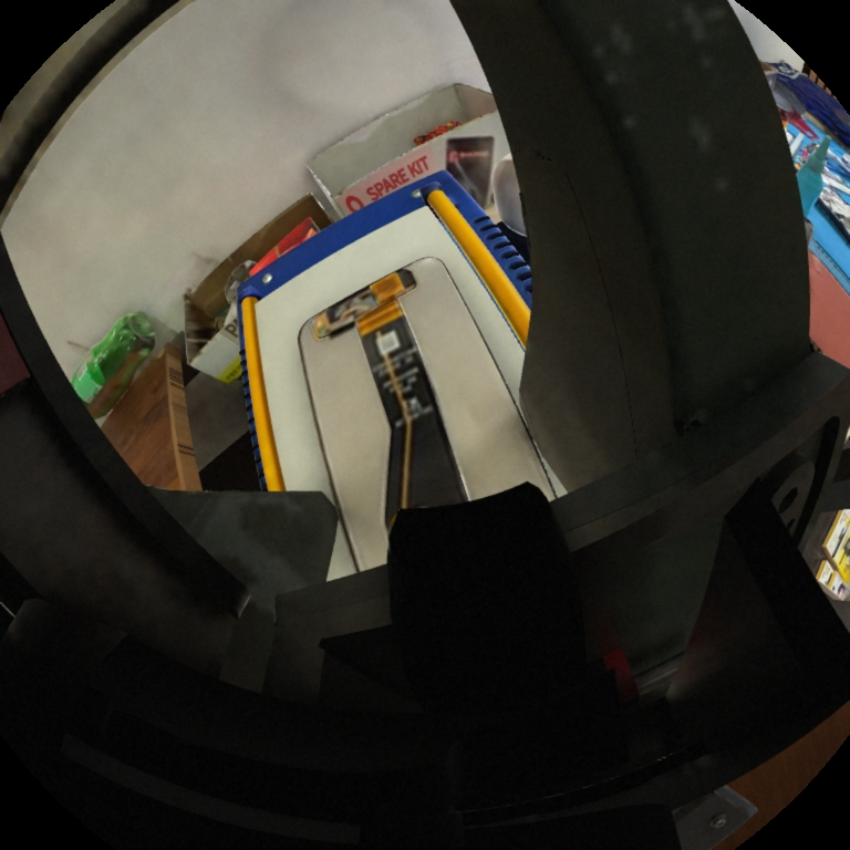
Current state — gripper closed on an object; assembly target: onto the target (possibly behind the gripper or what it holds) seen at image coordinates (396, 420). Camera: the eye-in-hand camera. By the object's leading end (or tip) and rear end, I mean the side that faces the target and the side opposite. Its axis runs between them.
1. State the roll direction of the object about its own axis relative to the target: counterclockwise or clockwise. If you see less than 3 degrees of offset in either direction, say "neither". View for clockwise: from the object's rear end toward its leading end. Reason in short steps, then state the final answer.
Across its leading end, its midline runs from x=332, y=493 to x=520, y=413
Matched to the target, that would run from x=333, y=495 to x=519, y=411
So it's rolled about 1° clockwise
Answer: neither
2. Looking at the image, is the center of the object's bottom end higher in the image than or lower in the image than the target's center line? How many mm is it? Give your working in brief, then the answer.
Leading end at x=421, y=456, target at x=396, y=420
Gap along the axis ≈ 5.5 mm
Pushed straight on, it lands at x=425, y=459
Its miss has a component of 40.9 px down in the image
Scale that way ≈ 2.64 px/mm
Offset = 40.9 / 2.64 = 15.5 mm
Answer: Lower, 15.5 mm
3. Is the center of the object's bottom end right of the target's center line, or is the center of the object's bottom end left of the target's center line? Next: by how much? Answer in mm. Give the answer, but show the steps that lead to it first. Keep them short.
Leading end at x=421, y=456, target at x=396, y=420
Gap along the axis ≈ 5.5 mm
Pushed straight on, it lands at x=425, y=459
Its miss has a component of 29.7 px right
Scale that way ≈ 2.58 px/mm
Offset = 29.7 / 2.58 = 11.5 mm
Answer: Right, 11.5 mm
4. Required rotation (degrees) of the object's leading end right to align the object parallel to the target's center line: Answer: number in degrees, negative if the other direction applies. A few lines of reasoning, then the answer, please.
Leading end at x=421, y=456
10 mm back along its center line: x=411, y=451
If it were straight, that would be at x=412, y=450
The difference has a component of 0.4 px left
At about 2.98 px/mm, that's 0.4 / 2.98 = 0.1 mm
Its rear end leans asin(0.1 / 10) = 1° that way, so its leading end points right
Answer: -1
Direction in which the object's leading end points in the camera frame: [0.29, 0.26, 0.92]
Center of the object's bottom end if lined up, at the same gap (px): x=391, y=416
